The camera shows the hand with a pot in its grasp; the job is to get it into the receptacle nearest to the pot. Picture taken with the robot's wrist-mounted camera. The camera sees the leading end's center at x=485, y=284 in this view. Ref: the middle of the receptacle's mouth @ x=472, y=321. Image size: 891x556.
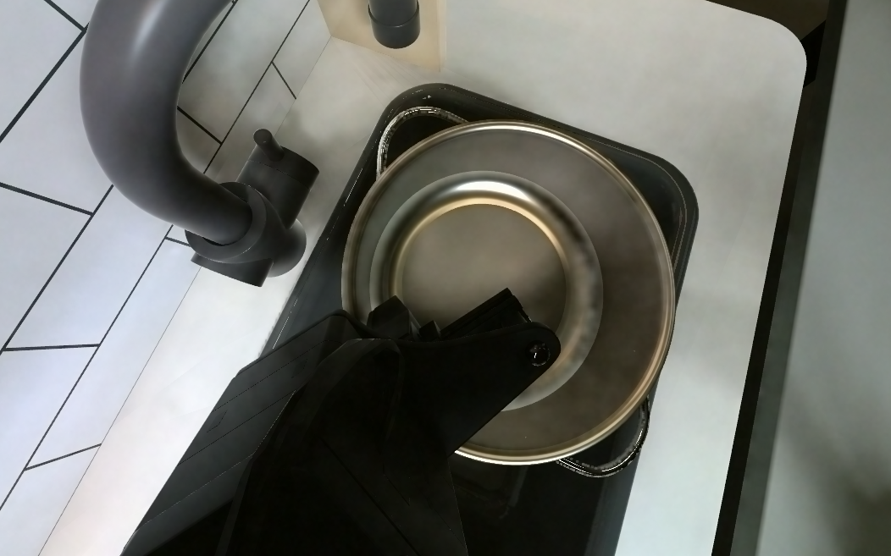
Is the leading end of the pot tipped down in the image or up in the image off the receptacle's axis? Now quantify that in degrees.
Up, 2.4 degrees
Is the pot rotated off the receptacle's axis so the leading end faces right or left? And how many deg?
Left, 7.1 degrees
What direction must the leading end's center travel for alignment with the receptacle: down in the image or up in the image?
Down
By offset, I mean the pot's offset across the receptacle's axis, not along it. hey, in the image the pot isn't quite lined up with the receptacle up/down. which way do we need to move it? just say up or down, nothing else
down
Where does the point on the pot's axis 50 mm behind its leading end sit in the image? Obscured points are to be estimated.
x=514, y=276
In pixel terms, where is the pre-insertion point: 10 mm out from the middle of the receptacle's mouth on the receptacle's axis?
x=474, y=321
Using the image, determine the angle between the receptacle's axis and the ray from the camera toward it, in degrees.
3.3 degrees
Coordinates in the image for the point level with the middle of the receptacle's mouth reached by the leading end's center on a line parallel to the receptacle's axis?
x=484, y=285
